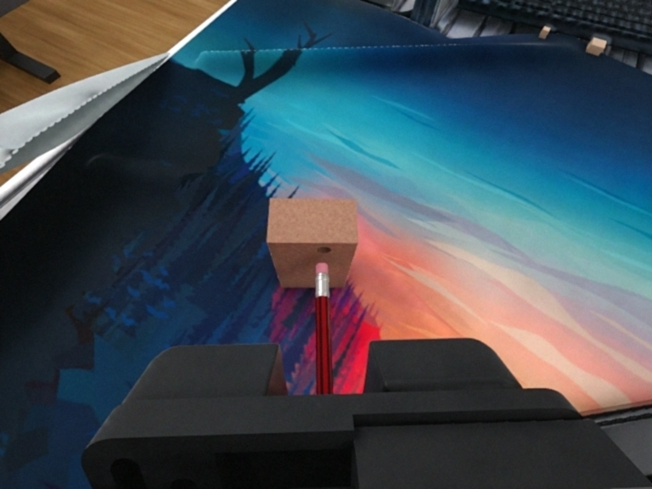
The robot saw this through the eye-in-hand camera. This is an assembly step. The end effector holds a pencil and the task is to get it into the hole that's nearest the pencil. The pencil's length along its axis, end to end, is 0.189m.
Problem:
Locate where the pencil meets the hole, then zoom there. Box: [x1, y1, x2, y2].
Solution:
[270, 230, 370, 330]
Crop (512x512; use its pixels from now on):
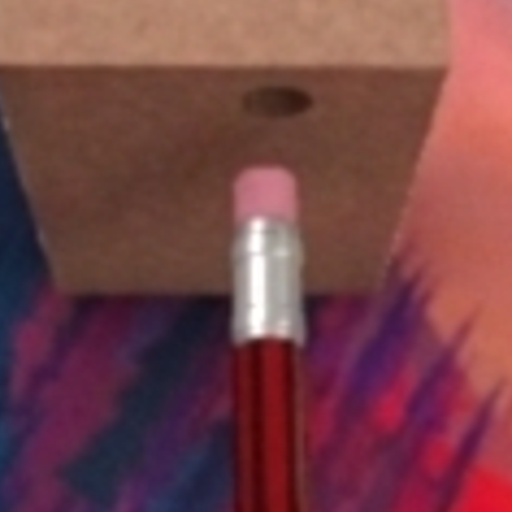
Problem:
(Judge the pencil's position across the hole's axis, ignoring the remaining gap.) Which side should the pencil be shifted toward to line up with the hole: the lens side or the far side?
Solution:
the lens side
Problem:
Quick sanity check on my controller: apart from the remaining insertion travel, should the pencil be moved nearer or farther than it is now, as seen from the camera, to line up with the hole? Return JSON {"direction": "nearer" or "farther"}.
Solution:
{"direction": "nearer"}
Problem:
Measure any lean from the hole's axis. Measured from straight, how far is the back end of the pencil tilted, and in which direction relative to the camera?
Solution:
7°, toward the camera
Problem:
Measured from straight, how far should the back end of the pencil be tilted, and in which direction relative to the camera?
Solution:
7°, away from the camera
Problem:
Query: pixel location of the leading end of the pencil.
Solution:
(265, 177)
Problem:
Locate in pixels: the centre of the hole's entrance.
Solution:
(275, 102)
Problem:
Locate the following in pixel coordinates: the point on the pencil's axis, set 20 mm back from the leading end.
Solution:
(268, 331)
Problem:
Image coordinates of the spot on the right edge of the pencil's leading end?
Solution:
(294, 177)
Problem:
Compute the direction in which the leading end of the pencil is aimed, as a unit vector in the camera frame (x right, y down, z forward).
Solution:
[-0.03, -0.85, 0.53]
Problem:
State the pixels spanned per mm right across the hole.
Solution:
8.3
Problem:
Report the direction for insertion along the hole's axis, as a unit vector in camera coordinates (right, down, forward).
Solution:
[-0.01, -0.91, 0.42]
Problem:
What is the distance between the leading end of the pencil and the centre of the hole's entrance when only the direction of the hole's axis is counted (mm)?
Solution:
8
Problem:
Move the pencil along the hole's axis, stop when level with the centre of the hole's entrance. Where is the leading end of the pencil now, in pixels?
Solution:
(264, 118)
